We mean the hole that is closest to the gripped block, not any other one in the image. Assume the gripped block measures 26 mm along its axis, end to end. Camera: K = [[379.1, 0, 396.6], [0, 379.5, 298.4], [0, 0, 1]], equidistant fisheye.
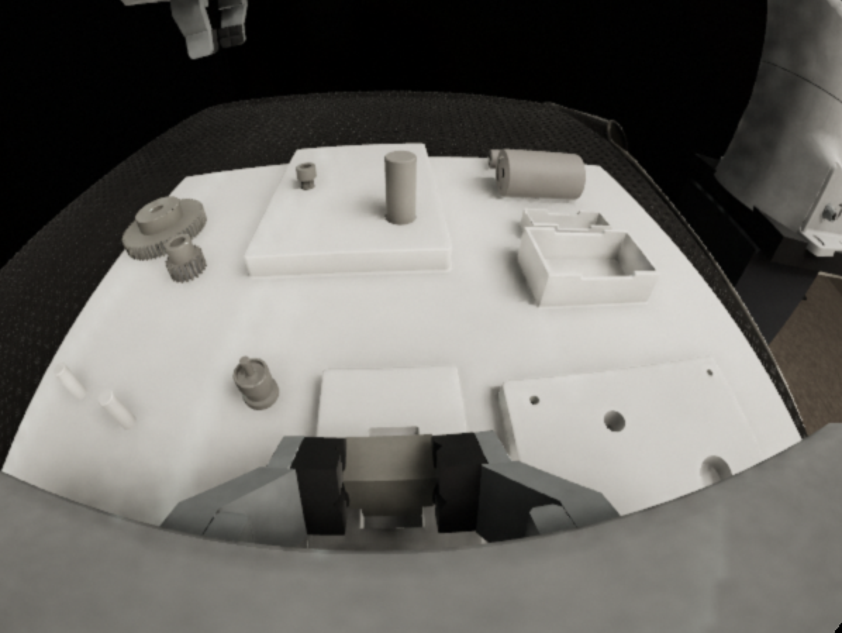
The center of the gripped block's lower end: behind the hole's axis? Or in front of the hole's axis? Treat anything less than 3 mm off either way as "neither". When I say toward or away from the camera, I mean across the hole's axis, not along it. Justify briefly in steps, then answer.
Lower end at [392, 503], hole at [392, 512]
Gap along the axis ≈ 4.4 mm
Pushed straight in, it lands at [392, 507]
Its miss has a component of 4.8 px away from the viewer
Scale that way ≈ 3.16 px/mm
Offset = 4.8 / 3.16 = 1.5 mm
Answer: neither
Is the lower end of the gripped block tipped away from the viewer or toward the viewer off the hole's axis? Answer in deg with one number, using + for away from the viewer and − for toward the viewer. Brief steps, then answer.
If it were straight, the gripped block would be seen about 16° from end-on
It's seen about 25° from end-on
Its top leans 25 - 16 = 9° away from the viewer, so its lower end points toward the viewer
Answer: -9
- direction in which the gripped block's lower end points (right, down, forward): [0.02, 0.82, 0.57]
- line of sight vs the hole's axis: 15°
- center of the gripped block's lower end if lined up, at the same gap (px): [391, 508]
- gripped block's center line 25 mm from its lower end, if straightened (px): [389, 473]
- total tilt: 9°
